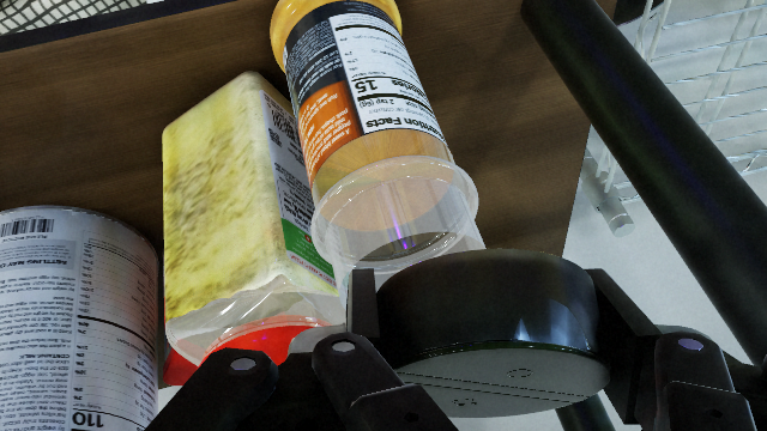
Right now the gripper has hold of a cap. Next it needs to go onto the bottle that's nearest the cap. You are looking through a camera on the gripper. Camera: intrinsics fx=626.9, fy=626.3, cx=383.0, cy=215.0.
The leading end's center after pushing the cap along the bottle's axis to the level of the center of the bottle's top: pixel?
[435, 182]
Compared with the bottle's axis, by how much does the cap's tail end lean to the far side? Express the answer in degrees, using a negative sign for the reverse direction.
4.3
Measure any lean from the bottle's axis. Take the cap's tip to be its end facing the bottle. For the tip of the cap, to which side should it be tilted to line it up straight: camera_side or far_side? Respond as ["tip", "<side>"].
["tip", "far_side"]
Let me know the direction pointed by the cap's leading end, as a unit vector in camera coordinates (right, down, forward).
[-0.01, -0.85, 0.53]
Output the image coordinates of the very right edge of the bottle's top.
[477, 200]
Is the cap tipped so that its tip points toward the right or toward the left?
Its tip points toward the right.
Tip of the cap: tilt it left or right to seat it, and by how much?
Left by 14.1°
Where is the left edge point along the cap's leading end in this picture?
[377, 311]
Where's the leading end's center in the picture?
[481, 300]
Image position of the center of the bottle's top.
[398, 227]
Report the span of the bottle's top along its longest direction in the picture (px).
165 px
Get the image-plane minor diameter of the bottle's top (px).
99 px
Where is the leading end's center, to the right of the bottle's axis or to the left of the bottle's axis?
right
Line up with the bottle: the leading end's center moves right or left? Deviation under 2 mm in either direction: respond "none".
left
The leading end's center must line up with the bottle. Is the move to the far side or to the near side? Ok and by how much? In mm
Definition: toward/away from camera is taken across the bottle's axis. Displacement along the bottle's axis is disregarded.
far side, 15.1 mm
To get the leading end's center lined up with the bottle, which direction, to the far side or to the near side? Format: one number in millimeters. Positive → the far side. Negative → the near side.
15.1
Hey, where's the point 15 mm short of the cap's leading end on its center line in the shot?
[487, 357]
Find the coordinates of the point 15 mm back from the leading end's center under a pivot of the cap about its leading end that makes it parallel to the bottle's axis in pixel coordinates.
[502, 352]
